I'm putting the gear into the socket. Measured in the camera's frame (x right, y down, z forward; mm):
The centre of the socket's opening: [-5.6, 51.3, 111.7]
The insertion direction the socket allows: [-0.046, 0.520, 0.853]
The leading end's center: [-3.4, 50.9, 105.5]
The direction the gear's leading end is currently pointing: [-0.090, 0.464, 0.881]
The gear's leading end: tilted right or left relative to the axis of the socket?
left

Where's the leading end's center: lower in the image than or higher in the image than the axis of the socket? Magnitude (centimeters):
lower, 0.29 cm

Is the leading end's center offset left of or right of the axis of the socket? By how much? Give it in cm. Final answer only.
right, 0.20 cm

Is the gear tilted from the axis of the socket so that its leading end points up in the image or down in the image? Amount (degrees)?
up, 4°
